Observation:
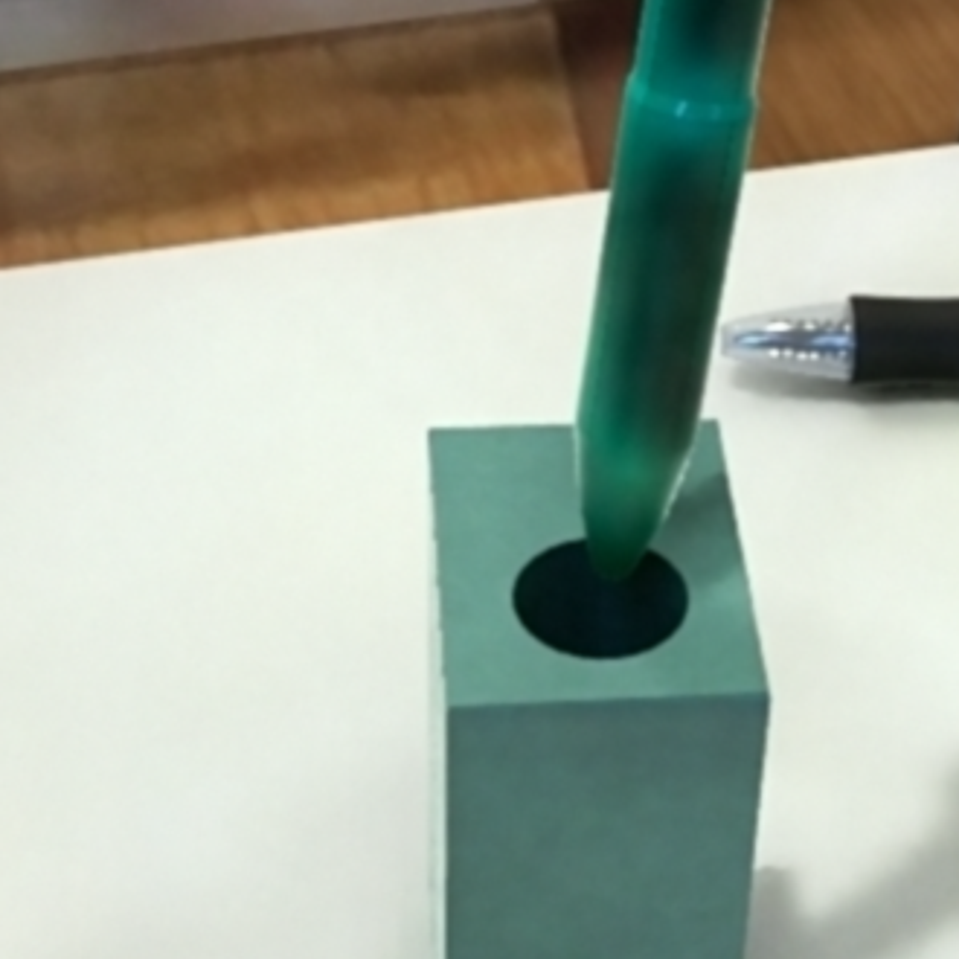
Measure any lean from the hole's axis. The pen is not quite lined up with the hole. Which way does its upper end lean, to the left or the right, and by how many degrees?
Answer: To the right, 6°

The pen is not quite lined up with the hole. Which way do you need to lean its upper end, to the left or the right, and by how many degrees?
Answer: To the left, 6°

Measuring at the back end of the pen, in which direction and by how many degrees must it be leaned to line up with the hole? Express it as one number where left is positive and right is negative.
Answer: +6°

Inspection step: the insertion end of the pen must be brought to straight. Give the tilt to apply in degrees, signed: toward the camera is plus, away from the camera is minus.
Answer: -13°

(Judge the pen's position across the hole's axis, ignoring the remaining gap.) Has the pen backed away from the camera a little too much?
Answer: Yes

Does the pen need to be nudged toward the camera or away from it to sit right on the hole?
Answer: Toward it

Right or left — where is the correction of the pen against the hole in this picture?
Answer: Left

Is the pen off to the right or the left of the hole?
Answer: It's off to the right.
